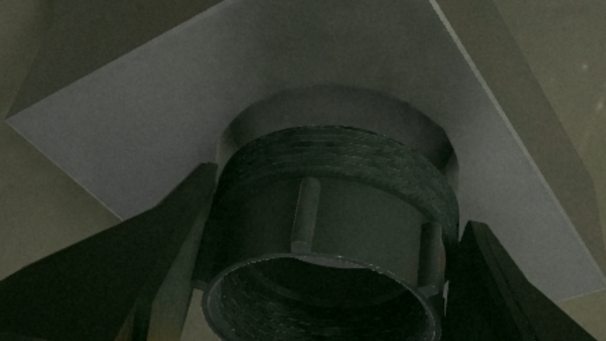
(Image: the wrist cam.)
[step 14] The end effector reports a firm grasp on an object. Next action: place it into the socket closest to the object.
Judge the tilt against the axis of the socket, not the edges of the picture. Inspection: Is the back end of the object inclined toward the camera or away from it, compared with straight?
The back end is inclined 3° away from the camera.

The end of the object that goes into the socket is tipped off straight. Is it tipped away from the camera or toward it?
toward

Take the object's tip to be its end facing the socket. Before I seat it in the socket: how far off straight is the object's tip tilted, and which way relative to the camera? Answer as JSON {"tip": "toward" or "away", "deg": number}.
{"tip": "toward", "deg": 3}

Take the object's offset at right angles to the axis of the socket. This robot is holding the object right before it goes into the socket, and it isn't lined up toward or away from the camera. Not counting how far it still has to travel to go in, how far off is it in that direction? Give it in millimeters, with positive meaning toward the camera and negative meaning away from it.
+5.4 mm

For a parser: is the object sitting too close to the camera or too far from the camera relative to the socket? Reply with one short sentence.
It is too close to the camera.

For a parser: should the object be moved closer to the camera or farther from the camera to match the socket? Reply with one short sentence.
It should be moved farther from the camera.

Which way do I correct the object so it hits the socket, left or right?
left

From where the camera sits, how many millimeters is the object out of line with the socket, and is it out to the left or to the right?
0.7 mm, to the right

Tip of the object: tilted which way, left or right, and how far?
2° to the right
